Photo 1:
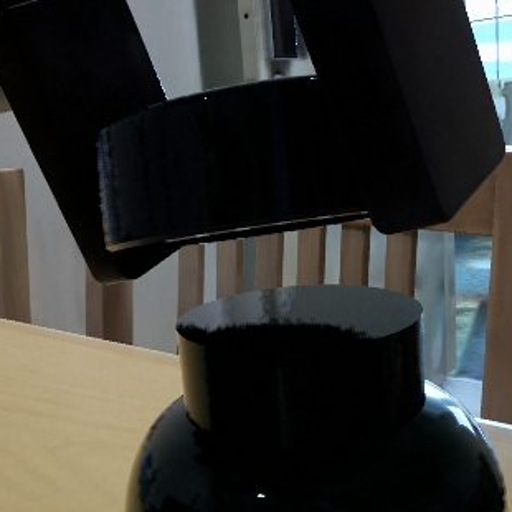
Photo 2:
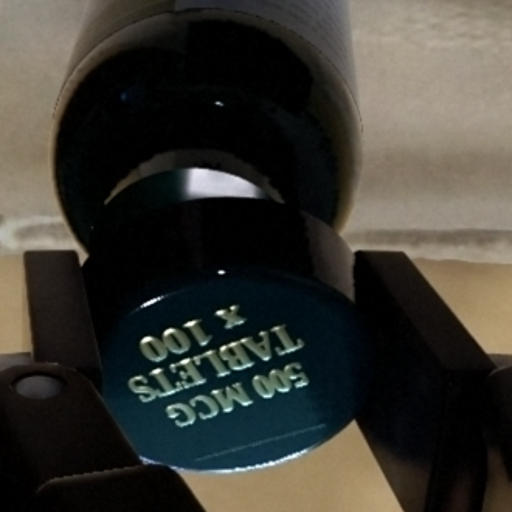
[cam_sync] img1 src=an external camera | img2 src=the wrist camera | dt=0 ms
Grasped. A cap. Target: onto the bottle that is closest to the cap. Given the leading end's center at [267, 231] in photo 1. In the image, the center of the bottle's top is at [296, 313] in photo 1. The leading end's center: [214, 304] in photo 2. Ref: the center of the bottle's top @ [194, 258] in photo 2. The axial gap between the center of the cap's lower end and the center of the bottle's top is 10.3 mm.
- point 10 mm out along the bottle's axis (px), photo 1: [290, 233]
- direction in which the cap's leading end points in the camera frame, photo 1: [0.14, 0.99, 0.07]
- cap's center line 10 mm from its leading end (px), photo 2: [222, 359]
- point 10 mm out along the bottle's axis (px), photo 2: [190, 301]
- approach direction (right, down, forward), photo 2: [0.16, -0.55, 0.82]
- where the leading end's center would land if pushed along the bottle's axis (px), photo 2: [217, 260]
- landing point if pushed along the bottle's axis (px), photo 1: [273, 311]
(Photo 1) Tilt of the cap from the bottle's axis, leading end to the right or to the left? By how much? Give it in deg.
right, 3°
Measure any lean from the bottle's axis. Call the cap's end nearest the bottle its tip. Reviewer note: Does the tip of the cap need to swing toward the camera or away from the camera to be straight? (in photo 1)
The tip needs to swing 10° away from the camera.
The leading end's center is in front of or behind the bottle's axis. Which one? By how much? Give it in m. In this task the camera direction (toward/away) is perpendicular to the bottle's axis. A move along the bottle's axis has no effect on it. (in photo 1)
behind, 0.0017 m
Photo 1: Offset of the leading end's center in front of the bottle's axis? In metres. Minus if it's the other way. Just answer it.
-0.0017
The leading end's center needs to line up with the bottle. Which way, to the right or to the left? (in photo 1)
right
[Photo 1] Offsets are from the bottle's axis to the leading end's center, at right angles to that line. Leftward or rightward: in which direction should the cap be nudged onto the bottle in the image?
Rightward
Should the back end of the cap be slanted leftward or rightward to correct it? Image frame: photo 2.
It should be slanted leftward.
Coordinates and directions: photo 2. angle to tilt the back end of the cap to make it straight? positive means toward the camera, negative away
+7°
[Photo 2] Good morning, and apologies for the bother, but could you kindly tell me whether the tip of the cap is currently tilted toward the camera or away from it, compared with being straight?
Toward
